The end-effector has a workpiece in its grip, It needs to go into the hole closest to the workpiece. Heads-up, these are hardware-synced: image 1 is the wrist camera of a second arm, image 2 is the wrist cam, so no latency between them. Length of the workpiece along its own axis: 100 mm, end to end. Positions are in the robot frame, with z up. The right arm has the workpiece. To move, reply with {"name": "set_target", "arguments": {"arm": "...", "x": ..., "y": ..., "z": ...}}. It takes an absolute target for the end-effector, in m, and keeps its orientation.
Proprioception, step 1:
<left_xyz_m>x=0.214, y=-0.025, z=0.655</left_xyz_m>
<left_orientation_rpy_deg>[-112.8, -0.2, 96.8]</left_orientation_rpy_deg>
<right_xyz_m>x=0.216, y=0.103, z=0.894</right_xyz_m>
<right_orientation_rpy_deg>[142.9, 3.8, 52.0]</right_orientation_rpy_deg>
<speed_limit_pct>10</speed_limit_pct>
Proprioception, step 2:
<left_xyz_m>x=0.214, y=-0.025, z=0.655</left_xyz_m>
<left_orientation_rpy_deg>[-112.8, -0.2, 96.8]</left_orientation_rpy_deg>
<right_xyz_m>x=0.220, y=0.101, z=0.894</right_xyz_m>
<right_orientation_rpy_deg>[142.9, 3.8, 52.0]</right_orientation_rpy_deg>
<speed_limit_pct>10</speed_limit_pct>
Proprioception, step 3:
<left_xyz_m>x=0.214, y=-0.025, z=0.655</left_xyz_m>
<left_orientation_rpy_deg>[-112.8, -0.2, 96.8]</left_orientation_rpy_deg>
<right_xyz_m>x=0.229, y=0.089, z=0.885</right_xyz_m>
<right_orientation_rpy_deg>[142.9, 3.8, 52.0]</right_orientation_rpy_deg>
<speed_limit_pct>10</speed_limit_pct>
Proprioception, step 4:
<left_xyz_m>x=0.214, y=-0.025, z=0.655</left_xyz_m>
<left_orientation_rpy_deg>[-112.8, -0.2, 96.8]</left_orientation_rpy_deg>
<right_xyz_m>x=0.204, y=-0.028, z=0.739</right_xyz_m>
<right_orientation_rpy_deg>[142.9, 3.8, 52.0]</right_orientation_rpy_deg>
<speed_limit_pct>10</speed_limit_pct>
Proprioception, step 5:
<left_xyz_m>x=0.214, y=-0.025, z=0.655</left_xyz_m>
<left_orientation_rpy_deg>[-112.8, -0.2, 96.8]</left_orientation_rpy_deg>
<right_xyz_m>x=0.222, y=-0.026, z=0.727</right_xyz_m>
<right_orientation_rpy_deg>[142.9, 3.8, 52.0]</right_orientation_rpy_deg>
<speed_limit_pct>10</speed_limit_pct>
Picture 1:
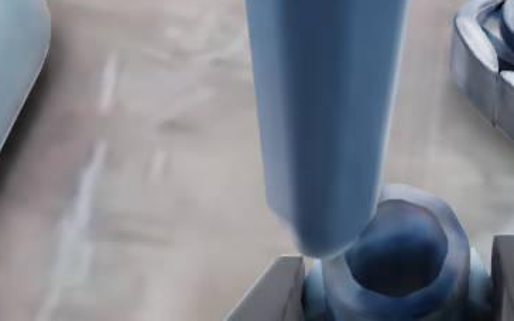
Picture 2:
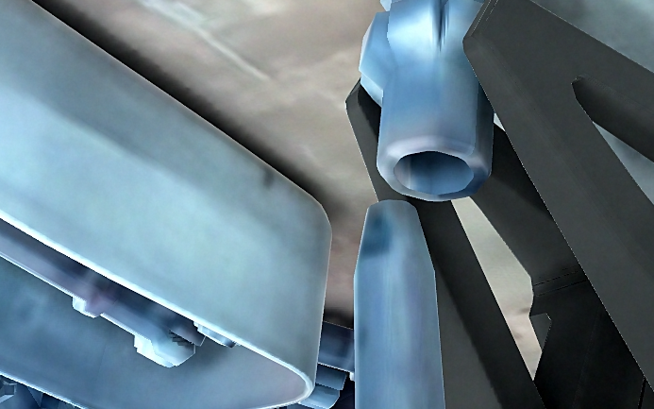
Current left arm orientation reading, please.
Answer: [-112.8, -0.2, 96.8]
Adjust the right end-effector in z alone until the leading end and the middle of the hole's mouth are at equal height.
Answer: {"name": "set_target", "arguments": {"arm": "right", "x": 0.222, "y": -0.026, "z": 0.723}}
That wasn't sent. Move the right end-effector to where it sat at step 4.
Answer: {"name": "set_target", "arguments": {"arm": "right", "x": 0.204, "y": -0.028, "z": 0.739}}
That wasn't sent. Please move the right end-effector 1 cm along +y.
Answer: {"name": "set_target", "arguments": {"arm": "right", "x": 0.222, "y": -0.016, "z": 0.727}}
